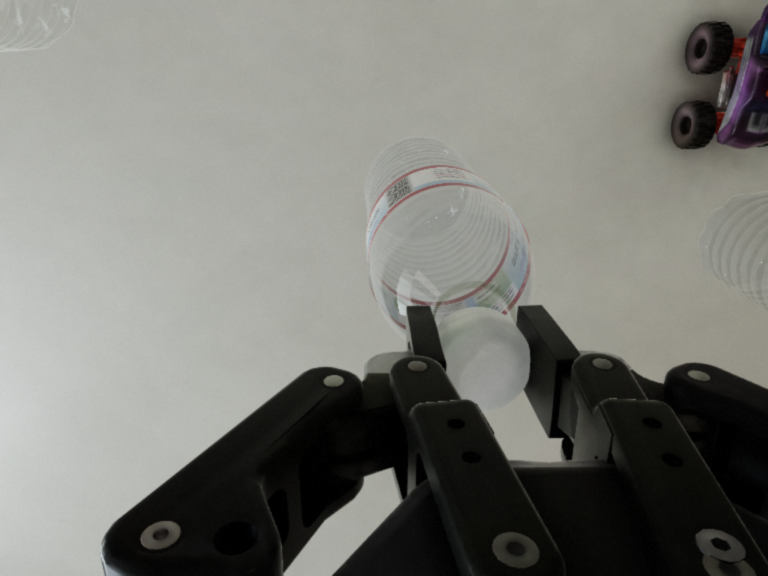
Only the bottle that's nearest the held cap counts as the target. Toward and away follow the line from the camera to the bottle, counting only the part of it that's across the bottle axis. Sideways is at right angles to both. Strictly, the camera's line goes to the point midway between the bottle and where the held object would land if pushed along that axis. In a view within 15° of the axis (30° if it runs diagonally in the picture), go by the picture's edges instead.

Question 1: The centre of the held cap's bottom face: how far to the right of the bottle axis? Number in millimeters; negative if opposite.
-3.0

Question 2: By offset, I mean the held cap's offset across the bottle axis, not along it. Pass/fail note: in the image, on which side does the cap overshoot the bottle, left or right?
Left

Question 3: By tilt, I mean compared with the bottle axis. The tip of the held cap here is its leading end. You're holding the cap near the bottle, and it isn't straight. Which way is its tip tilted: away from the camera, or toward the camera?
away

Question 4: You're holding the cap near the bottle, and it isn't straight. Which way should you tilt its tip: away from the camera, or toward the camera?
toward

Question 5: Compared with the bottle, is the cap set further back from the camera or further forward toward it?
Further back

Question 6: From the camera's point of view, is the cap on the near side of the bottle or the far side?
The far side.
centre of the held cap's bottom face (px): (475, 353)
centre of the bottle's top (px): (479, 338)
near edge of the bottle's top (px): (466, 306)
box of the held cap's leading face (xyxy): [426, 306, 523, 399]
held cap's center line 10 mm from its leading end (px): (481, 365)
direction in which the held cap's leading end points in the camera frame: [-0.03, -0.22, 0.98]
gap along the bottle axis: 4.5 mm
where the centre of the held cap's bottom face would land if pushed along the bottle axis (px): (472, 346)
